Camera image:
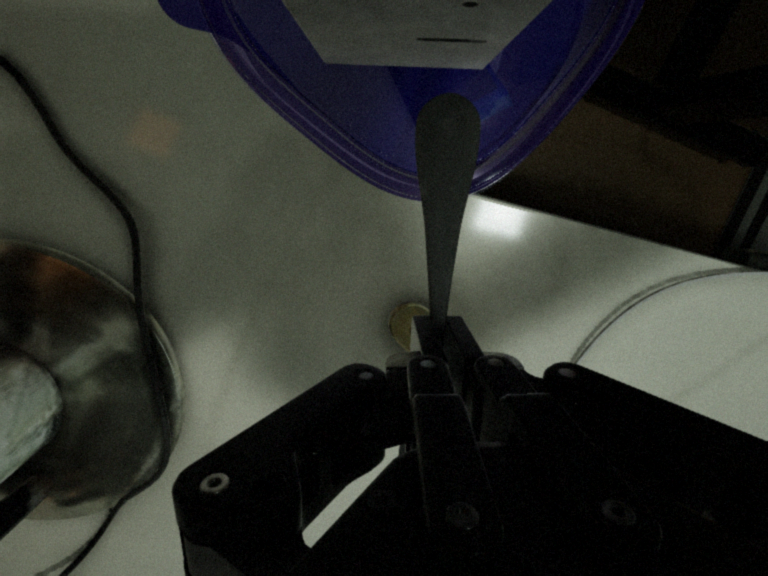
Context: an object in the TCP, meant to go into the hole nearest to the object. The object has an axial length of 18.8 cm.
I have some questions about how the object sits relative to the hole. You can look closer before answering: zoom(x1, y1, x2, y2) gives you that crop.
zoom(310, 10, 640, 340)
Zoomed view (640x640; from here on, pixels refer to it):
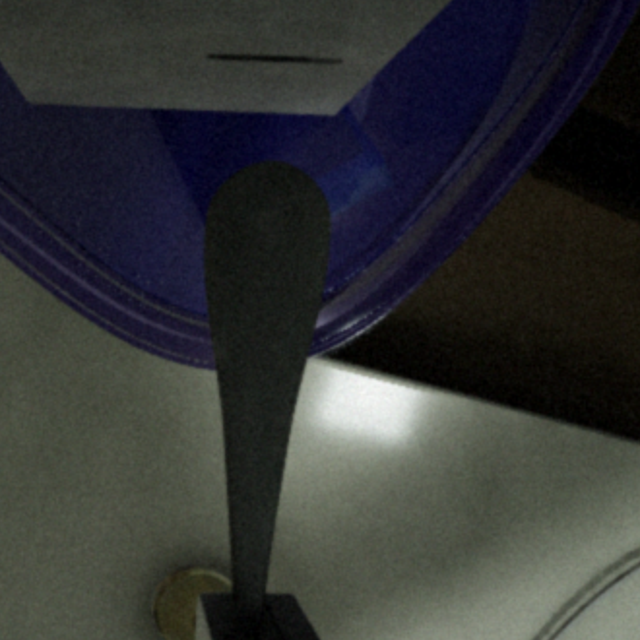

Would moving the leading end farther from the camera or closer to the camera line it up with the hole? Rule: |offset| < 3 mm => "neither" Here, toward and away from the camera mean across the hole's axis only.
farther

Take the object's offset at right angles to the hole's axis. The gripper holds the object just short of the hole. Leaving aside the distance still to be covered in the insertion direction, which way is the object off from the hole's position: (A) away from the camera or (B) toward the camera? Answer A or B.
B

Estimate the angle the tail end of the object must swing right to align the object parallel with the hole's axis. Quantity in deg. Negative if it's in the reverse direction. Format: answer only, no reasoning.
-1

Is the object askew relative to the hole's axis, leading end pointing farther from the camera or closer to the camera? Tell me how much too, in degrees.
2 degrees farther

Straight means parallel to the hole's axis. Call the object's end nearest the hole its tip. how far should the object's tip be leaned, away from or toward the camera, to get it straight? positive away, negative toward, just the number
-2°

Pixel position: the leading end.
[271, 160]

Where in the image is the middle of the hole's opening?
[275, 58]

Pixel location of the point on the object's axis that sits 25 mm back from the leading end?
[263, 311]

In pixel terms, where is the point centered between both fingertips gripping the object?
[241, 637]

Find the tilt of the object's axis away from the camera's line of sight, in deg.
80

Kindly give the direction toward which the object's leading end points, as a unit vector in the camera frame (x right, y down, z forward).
[0.02, -0.97, -0.25]

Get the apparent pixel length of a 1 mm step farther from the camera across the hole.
1.5

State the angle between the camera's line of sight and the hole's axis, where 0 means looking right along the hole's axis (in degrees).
77

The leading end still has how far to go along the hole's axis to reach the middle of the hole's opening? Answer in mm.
16.9 mm

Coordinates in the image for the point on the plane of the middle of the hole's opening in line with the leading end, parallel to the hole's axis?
[280, 50]

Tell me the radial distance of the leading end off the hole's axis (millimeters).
5.4
